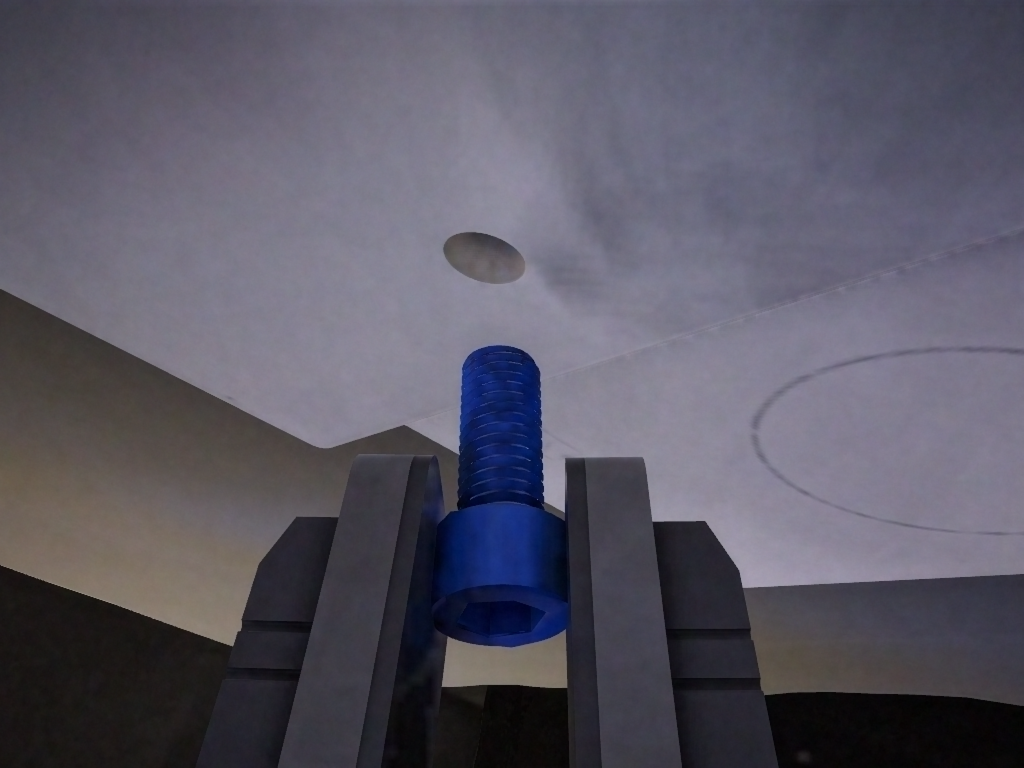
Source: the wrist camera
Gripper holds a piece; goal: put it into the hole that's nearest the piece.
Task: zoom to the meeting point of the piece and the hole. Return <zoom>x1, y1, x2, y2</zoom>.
<zoom>220, 158, 830, 768</zoom>
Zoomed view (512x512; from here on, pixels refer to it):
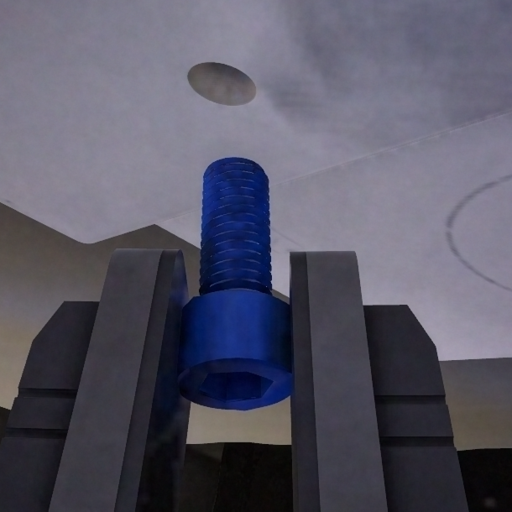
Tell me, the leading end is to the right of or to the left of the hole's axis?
right
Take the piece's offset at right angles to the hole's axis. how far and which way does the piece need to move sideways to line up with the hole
5 mm left
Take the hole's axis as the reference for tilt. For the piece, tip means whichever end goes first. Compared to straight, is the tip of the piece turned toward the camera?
No
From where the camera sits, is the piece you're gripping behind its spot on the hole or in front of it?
Behind
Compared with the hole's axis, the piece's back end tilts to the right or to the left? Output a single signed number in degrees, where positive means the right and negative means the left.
12
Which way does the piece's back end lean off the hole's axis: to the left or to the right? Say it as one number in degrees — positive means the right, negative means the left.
12
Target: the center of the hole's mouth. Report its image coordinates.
(221, 85)
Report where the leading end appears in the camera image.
(236, 177)
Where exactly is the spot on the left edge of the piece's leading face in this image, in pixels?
(203, 173)
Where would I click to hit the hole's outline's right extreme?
(255, 95)
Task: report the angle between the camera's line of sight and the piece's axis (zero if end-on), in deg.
50°
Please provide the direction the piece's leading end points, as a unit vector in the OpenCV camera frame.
[-0.01, -0.78, 0.63]
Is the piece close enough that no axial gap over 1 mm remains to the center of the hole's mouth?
no
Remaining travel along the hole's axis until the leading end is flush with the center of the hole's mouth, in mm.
10 mm
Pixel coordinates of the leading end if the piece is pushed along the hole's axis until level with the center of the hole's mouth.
(254, 110)
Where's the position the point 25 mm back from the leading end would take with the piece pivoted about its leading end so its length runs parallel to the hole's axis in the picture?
(183, 367)
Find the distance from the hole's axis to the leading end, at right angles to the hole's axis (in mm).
6 mm
